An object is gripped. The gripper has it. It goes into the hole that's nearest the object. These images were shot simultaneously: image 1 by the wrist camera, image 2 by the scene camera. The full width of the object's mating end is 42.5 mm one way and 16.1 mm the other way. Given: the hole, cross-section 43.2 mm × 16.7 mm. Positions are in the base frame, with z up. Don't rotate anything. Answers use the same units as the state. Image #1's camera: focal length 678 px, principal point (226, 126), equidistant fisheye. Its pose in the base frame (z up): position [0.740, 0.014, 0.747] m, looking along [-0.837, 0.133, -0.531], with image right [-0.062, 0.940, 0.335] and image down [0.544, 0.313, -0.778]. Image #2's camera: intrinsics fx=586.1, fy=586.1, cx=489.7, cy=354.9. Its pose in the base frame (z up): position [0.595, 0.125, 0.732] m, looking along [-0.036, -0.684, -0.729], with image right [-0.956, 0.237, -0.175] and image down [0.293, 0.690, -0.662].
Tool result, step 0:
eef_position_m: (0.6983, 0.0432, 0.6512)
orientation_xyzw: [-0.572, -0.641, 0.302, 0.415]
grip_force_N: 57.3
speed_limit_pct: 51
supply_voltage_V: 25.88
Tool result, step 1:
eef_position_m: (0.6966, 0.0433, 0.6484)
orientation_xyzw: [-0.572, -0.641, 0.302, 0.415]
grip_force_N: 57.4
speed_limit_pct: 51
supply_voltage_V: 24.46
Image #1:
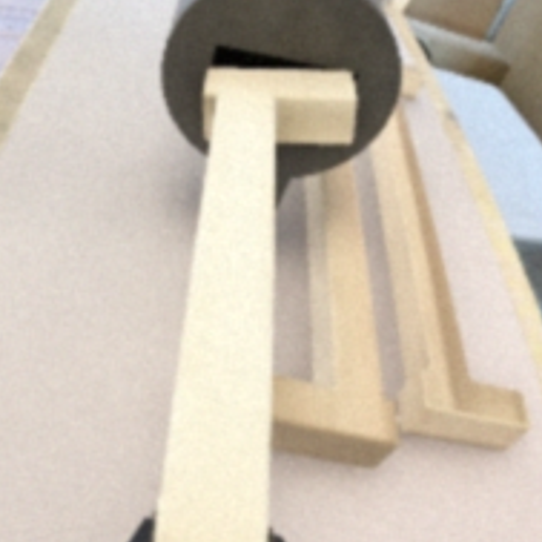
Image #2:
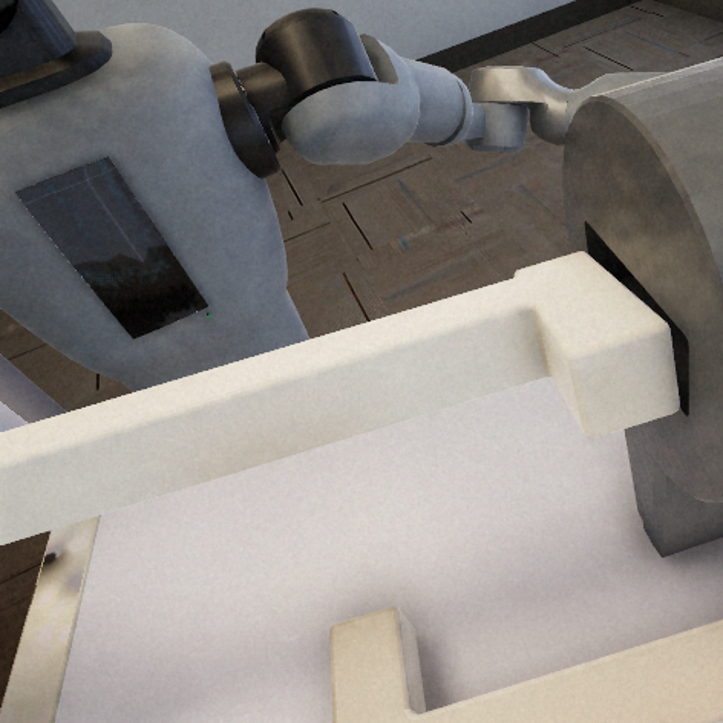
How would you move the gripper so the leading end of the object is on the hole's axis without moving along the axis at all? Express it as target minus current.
(0.0000, -0.0001, 0.0025)
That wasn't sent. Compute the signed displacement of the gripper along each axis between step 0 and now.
(-0.0017, 0.0001, -0.0028)
